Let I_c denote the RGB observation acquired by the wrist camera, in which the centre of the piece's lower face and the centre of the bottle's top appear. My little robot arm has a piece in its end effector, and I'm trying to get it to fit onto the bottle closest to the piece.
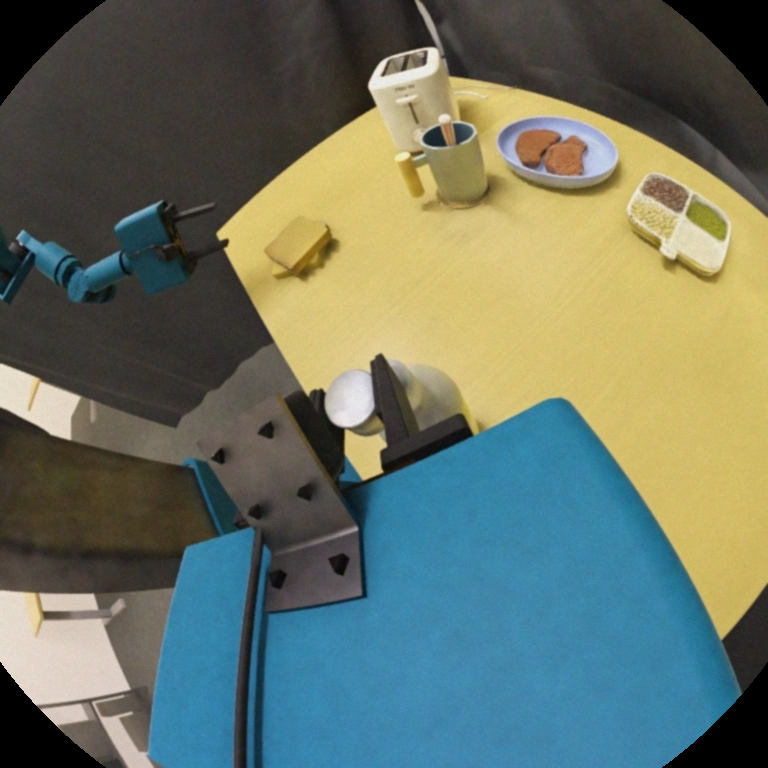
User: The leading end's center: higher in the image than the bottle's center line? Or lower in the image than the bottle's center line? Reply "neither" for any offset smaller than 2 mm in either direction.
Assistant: lower
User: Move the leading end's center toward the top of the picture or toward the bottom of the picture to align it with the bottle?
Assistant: up
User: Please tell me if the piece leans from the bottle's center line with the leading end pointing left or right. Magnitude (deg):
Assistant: 1° right
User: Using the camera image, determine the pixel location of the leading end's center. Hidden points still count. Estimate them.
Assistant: [369, 409]
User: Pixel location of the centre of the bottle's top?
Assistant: [386, 382]
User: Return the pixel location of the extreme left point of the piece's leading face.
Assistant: [345, 412]
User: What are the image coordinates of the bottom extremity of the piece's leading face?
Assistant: [368, 437]
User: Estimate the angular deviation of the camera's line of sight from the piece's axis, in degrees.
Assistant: 29
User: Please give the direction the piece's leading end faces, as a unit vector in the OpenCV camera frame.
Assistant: [0.37, 0.33, 0.87]
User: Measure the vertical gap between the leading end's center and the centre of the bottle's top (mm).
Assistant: 4
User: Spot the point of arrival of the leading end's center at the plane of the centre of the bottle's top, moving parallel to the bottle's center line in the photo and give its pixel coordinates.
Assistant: [372, 411]
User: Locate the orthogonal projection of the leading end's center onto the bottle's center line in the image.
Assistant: [384, 380]
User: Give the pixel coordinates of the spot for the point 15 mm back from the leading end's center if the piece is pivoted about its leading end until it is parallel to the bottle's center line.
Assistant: [357, 402]
